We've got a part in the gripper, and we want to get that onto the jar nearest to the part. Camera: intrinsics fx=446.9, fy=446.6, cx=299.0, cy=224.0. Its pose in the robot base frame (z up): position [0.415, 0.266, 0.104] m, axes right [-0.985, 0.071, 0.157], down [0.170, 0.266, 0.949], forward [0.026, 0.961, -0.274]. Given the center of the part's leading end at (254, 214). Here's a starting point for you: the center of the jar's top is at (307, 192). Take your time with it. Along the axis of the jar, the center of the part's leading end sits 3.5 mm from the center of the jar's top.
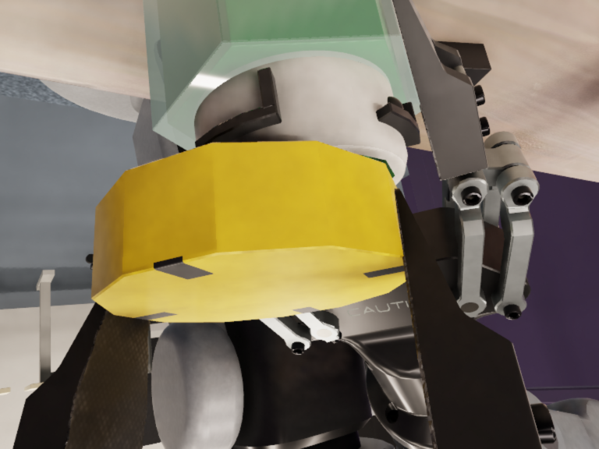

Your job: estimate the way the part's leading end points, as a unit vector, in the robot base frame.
[-0.04, 0.07, -1.00]

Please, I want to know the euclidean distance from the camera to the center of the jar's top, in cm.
10.0 cm

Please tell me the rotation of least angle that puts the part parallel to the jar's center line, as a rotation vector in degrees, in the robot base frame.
[-4, -2, 0]

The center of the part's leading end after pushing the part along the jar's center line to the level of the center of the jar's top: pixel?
(252, 199)

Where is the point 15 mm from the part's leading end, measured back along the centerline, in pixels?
(260, 281)

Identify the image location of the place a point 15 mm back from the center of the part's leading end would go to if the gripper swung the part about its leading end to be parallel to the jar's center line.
(263, 282)

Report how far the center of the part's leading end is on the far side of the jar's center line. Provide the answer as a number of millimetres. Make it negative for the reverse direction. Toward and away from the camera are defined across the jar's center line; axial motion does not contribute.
-0.8

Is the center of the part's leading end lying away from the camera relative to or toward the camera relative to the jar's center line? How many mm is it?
Toward, 0.8 mm

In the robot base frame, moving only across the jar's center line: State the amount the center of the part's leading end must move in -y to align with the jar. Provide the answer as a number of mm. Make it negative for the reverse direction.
-1.6

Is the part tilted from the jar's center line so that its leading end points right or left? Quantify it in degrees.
Right, 3 degrees

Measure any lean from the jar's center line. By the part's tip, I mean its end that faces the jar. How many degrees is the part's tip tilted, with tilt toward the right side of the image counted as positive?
3°

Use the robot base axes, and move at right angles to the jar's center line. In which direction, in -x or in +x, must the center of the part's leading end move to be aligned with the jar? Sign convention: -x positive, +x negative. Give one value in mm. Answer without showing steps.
12.1

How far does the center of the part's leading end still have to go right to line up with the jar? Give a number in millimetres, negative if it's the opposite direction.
12.2

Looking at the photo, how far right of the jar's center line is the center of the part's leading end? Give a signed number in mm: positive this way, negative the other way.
-12.2

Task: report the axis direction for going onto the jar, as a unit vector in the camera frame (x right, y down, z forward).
[-0.16, -0.95, 0.27]

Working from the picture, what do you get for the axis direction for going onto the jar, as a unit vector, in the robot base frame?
[0.00, 0.00, -1.00]

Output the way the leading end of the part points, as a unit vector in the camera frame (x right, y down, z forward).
[-0.11, -0.93, 0.34]

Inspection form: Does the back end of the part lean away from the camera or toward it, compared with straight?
The back end leans 4° toward the camera.
